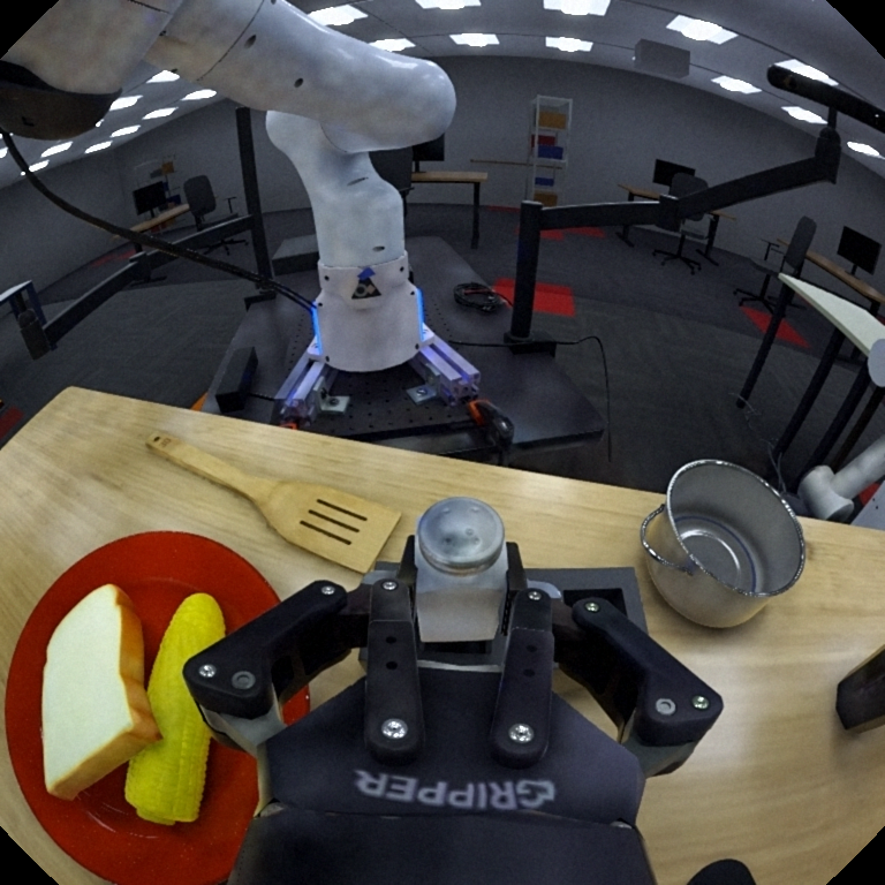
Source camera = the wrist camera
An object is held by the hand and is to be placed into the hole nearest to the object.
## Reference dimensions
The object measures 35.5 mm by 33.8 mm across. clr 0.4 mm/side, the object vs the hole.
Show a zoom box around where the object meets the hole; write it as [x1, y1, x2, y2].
[300, 440, 540, 680]
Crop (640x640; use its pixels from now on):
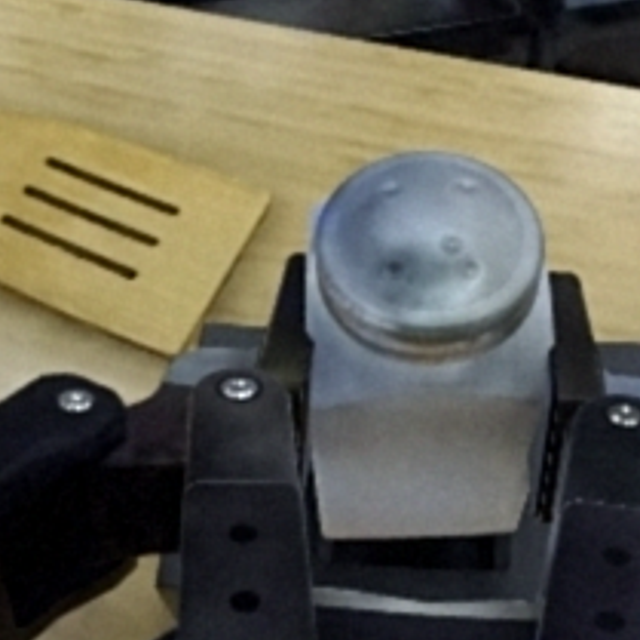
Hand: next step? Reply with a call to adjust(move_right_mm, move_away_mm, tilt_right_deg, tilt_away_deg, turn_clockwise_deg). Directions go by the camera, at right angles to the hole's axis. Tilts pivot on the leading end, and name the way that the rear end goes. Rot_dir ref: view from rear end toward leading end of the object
adjust(0.8, -2.5, 0, 0, 5)
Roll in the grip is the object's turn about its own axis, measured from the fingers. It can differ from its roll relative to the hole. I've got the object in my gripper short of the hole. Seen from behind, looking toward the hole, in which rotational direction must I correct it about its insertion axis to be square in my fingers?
Clockwise
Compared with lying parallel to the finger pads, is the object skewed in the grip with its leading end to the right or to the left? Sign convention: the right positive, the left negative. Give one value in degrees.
1
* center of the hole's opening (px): (418,478)
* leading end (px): (416,448)
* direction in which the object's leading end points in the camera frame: [0.00, 0.75, 0.66]
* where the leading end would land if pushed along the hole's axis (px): (415,466)
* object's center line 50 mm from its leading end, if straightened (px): (425,300)
